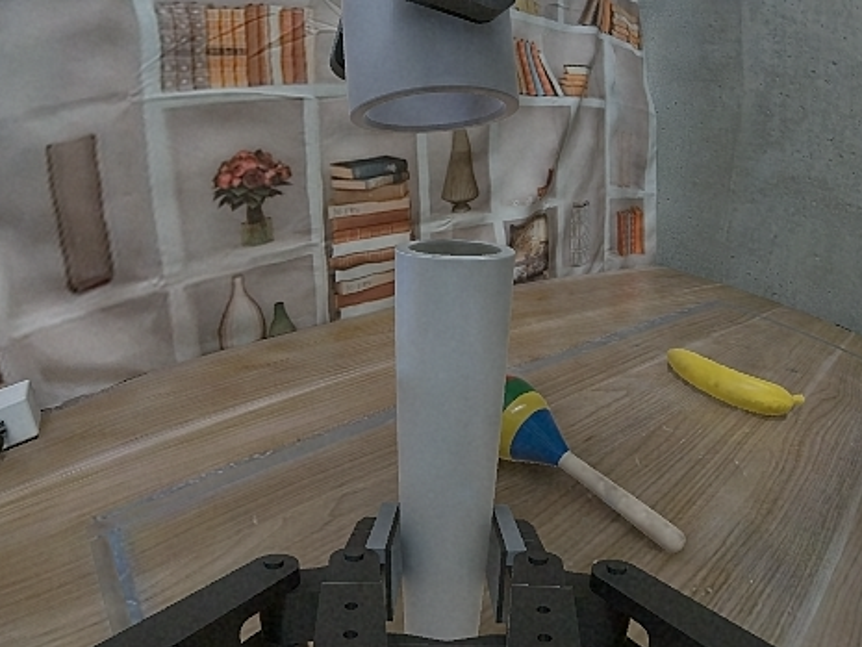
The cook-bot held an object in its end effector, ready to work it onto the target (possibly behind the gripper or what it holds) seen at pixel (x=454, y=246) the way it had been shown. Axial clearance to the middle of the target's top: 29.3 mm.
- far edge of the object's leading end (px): (437, 132)

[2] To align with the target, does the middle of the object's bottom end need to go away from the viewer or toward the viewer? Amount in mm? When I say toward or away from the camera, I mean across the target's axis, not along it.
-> Unclear from this view: somewhere between 2 mm away and 14 mm away. I'd look again from closer, or from another side.
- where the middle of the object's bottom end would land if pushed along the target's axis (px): (433, 251)
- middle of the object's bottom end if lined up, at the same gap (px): (457, 117)
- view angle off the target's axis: 81 degrees
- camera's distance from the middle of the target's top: 11.4 cm

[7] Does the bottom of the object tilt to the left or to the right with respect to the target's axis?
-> right

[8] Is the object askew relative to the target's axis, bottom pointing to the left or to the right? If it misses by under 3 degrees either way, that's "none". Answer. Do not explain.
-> right

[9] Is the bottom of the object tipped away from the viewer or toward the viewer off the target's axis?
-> toward
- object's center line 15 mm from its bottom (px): (429, 49)
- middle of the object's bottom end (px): (434, 114)
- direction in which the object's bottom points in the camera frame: [0.08, 0.93, 0.37]
